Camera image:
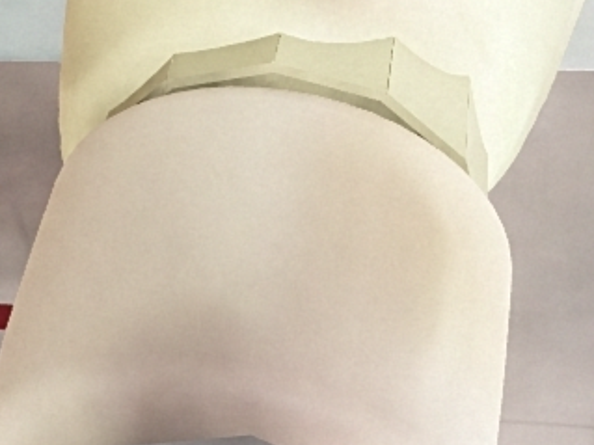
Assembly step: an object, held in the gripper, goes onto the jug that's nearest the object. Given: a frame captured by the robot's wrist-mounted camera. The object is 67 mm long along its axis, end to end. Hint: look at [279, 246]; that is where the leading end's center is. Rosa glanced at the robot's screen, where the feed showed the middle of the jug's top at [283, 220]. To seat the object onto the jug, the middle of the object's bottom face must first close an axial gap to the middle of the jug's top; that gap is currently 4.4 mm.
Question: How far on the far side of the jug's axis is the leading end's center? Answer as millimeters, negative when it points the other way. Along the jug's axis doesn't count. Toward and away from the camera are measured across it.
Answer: 0.2
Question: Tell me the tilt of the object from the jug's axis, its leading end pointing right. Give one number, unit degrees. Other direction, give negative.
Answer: 0
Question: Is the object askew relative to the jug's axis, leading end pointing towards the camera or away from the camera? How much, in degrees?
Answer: Towards, 5°
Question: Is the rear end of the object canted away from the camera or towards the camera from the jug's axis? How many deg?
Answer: Away, 5°
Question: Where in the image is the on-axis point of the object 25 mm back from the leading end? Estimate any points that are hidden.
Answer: [242, 420]
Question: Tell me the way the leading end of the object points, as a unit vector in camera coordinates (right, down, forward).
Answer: [0.17, -0.75, 0.64]
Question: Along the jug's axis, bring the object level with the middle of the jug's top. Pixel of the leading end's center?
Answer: [283, 222]
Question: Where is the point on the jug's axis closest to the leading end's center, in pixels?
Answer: [278, 245]
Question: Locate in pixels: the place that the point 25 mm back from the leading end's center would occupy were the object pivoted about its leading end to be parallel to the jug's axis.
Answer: [246, 411]
